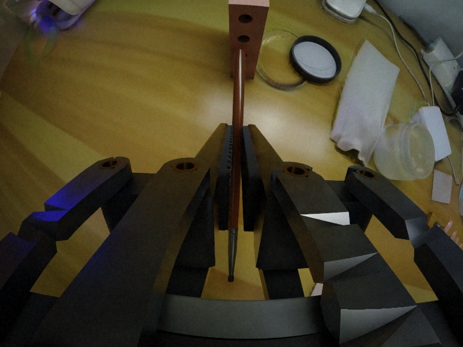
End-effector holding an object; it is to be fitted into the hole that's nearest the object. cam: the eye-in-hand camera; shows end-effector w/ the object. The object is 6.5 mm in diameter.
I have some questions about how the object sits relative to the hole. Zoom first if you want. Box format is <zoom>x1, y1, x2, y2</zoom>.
<zoom>190, 0, 290, 100</zoom>
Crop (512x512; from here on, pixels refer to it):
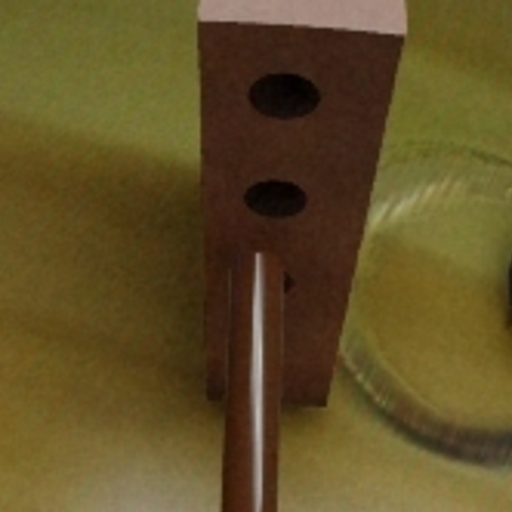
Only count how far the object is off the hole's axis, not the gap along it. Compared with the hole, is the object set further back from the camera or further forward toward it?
Further back
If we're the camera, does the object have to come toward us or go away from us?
toward us
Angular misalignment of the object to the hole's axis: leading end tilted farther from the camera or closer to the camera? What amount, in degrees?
closer, 8 deg
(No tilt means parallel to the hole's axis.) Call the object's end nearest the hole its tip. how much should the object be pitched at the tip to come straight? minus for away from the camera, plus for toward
-8°
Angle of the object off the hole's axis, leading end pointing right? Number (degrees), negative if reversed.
-1
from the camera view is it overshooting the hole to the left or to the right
to the left
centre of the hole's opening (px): (275, 199)
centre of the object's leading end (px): (257, 259)
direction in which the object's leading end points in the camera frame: [0.04, -0.99, -0.11]
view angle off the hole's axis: 50 deg
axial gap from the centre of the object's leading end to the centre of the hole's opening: 8 mm
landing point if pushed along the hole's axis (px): (259, 211)
